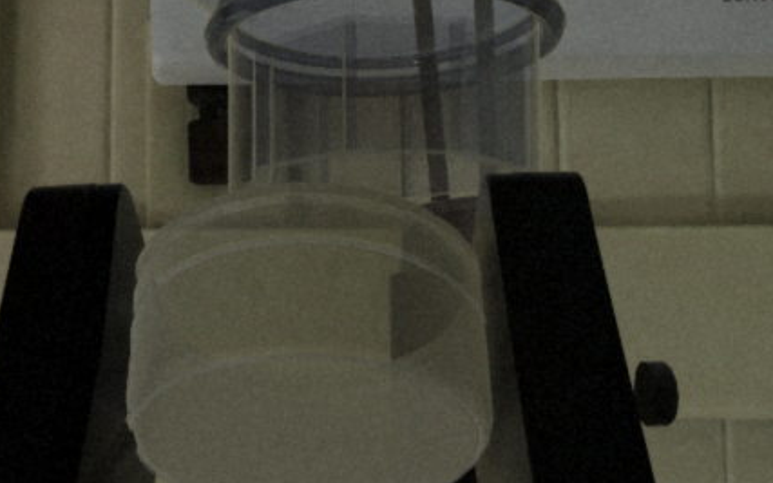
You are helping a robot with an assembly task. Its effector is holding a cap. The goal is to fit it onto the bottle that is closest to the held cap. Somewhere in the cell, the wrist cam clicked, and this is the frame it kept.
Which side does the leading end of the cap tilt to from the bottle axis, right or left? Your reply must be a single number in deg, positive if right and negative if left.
-0.6
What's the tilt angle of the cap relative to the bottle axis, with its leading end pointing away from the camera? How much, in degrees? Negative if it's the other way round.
31.0
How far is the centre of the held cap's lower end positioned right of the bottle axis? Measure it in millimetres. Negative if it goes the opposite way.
-6.0
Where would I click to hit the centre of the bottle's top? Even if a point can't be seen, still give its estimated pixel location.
(382, 178)
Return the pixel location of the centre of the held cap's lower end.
(307, 296)
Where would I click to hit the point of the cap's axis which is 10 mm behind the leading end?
(306, 408)
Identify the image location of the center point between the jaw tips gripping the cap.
(306, 250)
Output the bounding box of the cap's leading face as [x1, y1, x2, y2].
[133, 182, 483, 381]
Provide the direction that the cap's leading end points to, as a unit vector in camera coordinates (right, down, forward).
[0.03, -0.82, 0.57]
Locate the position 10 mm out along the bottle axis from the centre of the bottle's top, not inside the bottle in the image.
(383, 302)
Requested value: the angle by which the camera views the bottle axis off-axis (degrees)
79.3
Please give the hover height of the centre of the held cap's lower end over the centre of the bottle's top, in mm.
9.5
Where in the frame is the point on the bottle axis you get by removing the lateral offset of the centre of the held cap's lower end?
(383, 296)
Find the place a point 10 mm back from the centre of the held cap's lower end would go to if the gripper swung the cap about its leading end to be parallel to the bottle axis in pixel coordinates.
(307, 422)
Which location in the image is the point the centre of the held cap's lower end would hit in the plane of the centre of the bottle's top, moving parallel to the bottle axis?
(306, 178)
